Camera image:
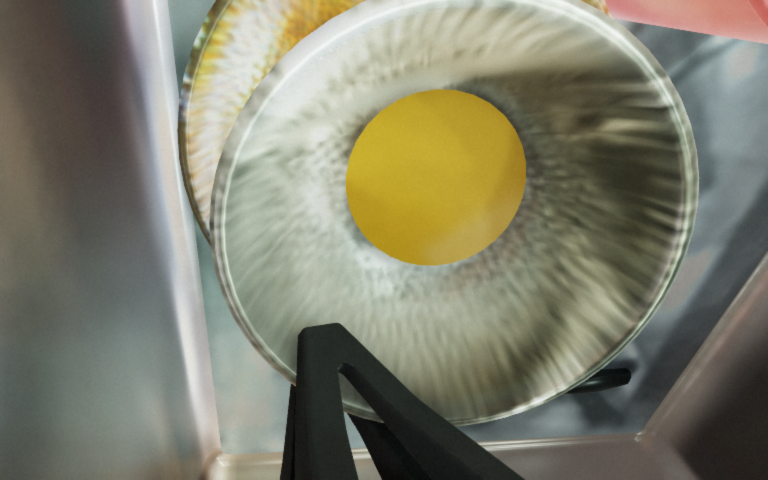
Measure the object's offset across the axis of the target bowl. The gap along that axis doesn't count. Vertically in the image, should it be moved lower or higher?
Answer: Higher

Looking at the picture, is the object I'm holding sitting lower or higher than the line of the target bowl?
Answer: lower

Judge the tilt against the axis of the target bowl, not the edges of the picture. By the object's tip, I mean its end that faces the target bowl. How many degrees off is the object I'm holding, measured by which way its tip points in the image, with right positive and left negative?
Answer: 6°

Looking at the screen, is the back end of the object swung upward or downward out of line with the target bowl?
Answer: upward

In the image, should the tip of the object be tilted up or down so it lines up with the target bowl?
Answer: up
